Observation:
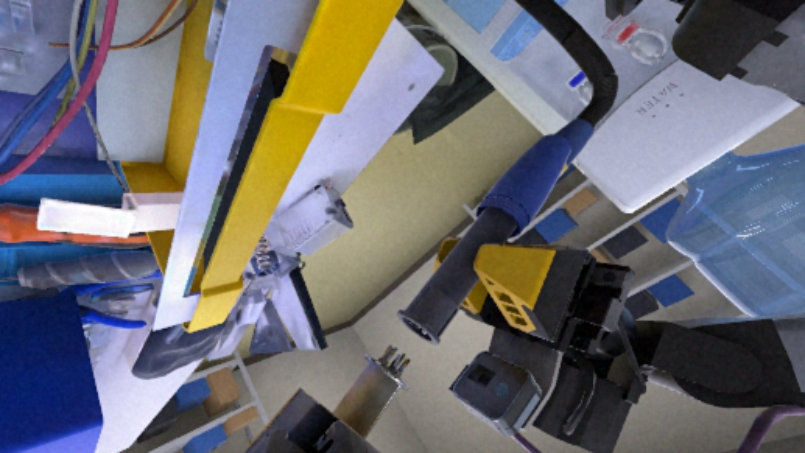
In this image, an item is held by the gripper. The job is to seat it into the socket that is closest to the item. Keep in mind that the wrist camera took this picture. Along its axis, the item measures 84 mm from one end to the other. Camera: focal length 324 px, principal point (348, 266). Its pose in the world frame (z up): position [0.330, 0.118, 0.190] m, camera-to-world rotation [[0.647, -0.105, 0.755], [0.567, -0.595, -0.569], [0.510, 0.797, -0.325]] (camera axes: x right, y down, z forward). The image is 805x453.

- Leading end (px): (400, 352)
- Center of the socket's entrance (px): (416, 329)
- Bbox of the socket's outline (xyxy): [402, 317, 431, 340]
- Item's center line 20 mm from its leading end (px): (378, 382)
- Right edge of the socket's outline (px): (431, 340)
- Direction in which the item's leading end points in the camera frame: [0.62, -0.74, 0.27]
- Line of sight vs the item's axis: 80.8°
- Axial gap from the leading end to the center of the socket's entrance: 18.2 mm
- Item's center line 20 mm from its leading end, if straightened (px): (377, 382)
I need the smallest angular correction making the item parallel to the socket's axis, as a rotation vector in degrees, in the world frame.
[2, -1, 3]
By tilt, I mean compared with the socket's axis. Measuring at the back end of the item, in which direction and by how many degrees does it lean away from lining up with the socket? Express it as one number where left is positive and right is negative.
-1.9°
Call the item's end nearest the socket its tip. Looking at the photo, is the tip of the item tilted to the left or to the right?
To the left.
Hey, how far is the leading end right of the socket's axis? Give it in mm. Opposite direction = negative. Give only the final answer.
0.7
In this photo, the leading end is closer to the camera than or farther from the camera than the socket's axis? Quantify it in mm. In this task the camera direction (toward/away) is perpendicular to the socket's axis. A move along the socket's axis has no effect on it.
Can't tell exactly from this view: probably between 18.0 mm closer and 2.0 mm farther. A closer look or another angle would help.
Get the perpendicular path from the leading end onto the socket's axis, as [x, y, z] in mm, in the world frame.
[8.5, -8.4, -0.6]
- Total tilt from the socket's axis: 3.5°
